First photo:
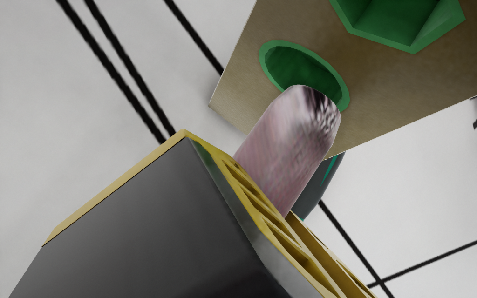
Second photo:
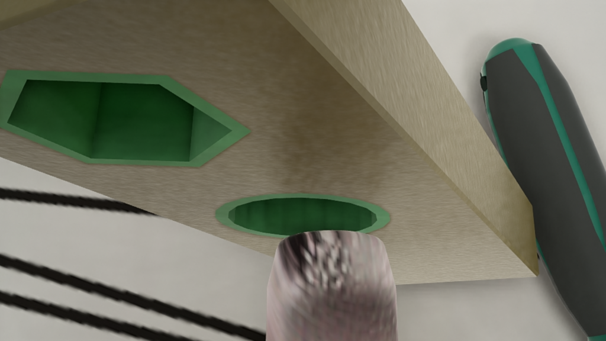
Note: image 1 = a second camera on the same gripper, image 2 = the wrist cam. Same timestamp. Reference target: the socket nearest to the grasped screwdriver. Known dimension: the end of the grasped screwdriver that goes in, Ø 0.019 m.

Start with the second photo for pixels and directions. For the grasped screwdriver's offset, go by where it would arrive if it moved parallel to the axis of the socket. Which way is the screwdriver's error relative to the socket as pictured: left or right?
Right

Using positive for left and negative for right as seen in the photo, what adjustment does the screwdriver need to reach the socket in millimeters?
+4 mm

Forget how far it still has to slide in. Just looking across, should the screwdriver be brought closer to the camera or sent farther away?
farther away

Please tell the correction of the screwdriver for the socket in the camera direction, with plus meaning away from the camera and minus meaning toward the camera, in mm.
+5 mm

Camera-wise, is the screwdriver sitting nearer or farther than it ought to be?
nearer
